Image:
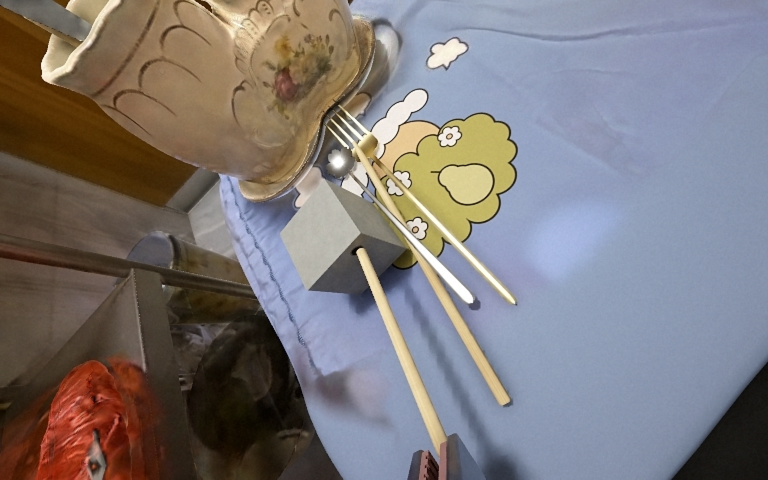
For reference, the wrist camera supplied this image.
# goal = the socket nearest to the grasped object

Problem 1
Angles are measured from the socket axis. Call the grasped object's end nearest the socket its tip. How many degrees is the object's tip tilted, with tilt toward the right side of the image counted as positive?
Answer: 8.5°
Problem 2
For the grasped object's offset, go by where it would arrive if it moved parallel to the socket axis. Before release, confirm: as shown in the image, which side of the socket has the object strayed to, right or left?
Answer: Right
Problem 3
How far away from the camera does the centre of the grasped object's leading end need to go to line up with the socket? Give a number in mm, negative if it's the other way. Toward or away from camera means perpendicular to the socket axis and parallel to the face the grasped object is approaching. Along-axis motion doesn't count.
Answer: 3.5
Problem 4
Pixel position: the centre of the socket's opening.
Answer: (357, 250)
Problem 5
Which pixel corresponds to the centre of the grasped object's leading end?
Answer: (360, 250)
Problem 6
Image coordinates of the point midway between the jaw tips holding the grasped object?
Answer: (448, 472)
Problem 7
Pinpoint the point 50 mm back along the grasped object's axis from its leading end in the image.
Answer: (394, 331)
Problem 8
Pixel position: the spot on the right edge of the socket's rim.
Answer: (362, 247)
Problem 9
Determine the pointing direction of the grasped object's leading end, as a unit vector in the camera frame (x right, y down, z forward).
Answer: [-0.37, -0.76, 0.53]
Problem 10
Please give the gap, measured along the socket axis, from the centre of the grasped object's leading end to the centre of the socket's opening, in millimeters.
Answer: 3.0 mm
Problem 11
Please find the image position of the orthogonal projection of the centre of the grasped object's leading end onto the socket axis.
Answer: (359, 254)
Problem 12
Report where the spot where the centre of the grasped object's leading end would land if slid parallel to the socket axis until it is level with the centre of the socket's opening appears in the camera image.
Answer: (357, 246)
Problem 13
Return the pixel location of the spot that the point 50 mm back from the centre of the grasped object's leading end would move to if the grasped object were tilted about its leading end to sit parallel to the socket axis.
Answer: (407, 323)
